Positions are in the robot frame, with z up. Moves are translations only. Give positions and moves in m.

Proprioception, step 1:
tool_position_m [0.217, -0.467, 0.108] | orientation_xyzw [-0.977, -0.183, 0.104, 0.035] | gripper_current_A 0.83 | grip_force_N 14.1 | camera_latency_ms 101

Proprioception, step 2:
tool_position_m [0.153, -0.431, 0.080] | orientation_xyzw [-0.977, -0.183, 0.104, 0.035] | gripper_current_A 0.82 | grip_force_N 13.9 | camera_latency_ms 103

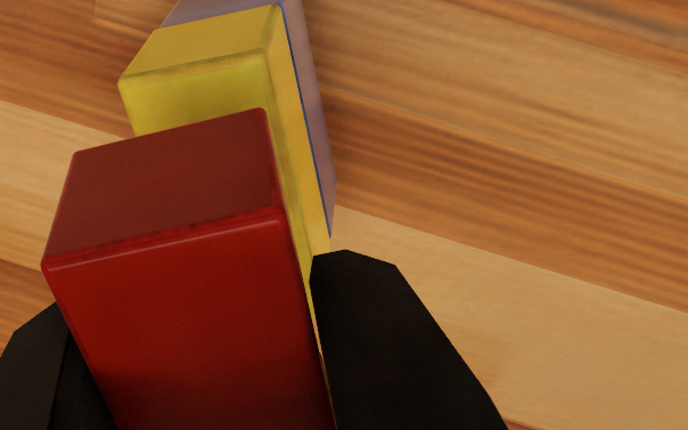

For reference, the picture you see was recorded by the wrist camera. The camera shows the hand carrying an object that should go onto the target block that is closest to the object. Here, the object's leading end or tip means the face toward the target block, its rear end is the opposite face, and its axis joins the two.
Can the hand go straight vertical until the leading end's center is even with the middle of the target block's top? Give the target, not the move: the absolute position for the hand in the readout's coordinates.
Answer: [0.153, -0.431, 0.057]
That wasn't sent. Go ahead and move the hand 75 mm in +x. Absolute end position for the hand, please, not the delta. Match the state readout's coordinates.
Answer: [0.228, -0.431, 0.080]
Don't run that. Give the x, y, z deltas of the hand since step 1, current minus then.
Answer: [-0.064, 0.036, -0.028]
